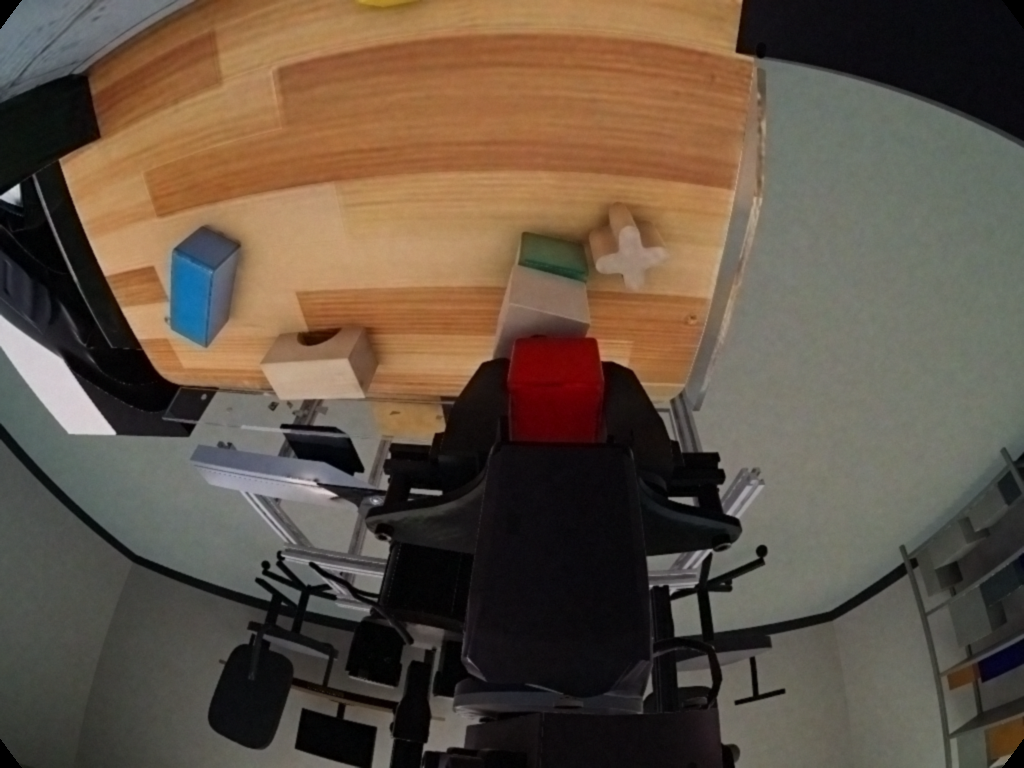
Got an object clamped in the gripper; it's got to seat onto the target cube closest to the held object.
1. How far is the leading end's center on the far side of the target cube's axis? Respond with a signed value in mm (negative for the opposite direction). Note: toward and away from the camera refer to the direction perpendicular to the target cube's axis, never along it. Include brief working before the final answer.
Leading end at [555, 371], target cube at [539, 345]
Gap along the axis ≈ 5.4 mm
Pushed straight on, it lands at [555, 362]
Its miss has a component of 17.0 px to the far side
Scale that way ≈ 2.04 px/mm
Offset = 17.0 / 2.04 = 8.3 mm
=> 8.3
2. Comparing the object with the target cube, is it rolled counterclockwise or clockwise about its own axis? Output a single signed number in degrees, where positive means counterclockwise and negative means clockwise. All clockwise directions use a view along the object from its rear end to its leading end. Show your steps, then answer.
Across its leading end, its midline runs from [516, 371] to [594, 371]
Matched to the target cube, that would run from [518, 361] to [592, 381]
So it's rolled about 17° counterclockwise
=> 17
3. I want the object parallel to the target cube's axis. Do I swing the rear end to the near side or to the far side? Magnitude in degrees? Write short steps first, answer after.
If it were straight, the object would be seen about 43° from end-on
It's seen about 33° from end-on
Its rear end leans 43 - 33 = 10° to the near side, so its leading end points to the far side
=> 10 deg to the far side
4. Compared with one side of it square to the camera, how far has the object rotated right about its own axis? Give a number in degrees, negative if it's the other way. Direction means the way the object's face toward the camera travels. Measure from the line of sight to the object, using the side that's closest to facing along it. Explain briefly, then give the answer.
Across its leading end, its midline runs from [516, 371] to [594, 371]
Square to the camera, that would run from [516, 372] to [594, 371]
So it's rolled about 1° right
=> 1
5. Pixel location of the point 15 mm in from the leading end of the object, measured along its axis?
[555, 395]
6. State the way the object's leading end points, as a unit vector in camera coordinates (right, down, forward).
[0.08, -0.57, 0.81]
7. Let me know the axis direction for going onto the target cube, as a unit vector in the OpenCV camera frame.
[0.06, -0.70, 0.71]
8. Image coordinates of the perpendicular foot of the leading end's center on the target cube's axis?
[539, 354]
